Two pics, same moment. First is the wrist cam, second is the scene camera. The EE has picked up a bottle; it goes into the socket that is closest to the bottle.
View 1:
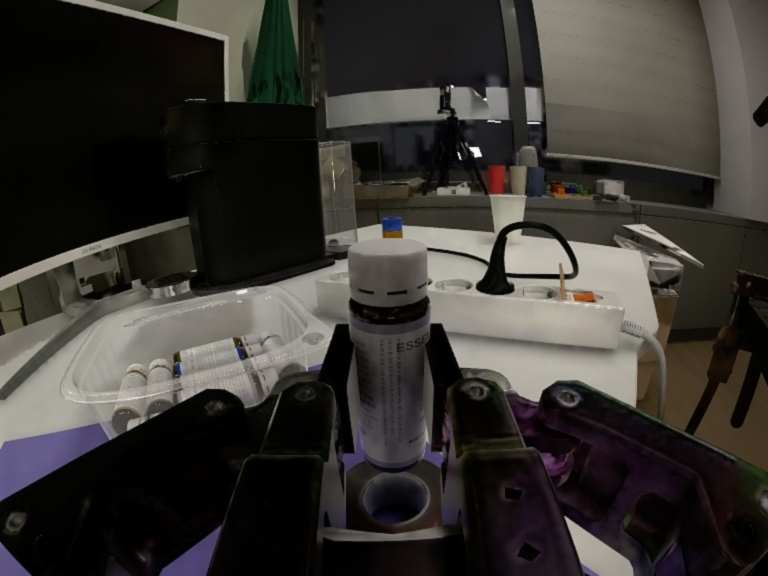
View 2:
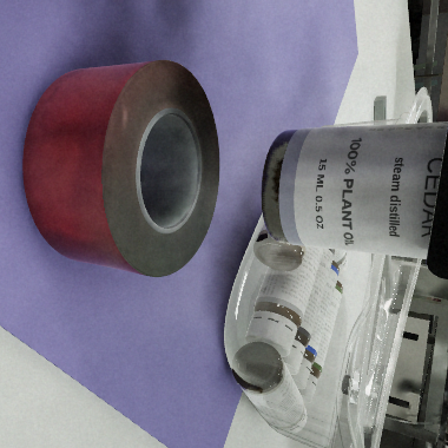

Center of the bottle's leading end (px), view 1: (393, 451)
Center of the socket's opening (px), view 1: (395, 496)
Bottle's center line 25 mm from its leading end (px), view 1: (391, 401)
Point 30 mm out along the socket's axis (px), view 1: (392, 449)
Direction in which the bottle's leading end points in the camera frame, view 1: [0.03, 0.94, 0.34]
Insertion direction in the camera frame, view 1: [0.05, 0.95, 0.31]
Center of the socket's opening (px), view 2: (172, 171)
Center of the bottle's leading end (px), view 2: (280, 186)
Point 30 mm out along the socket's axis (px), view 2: (297, 176)
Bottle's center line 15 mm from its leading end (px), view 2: (358, 189)
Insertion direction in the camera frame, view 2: [-0.81, -0.11, 0.58]
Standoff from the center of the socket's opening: 27 mm
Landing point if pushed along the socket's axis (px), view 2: (172, 181)
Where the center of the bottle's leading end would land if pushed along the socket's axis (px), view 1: (395, 492)
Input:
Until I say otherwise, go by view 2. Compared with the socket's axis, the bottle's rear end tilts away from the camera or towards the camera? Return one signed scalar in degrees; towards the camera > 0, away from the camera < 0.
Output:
1
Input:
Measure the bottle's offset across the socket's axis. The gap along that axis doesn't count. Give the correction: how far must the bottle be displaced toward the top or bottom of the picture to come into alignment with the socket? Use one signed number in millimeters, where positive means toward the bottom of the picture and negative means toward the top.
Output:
-2 mm
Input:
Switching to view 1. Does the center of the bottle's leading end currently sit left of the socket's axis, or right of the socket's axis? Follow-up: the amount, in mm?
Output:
0 mm
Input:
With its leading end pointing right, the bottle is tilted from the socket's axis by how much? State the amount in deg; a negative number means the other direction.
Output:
-1
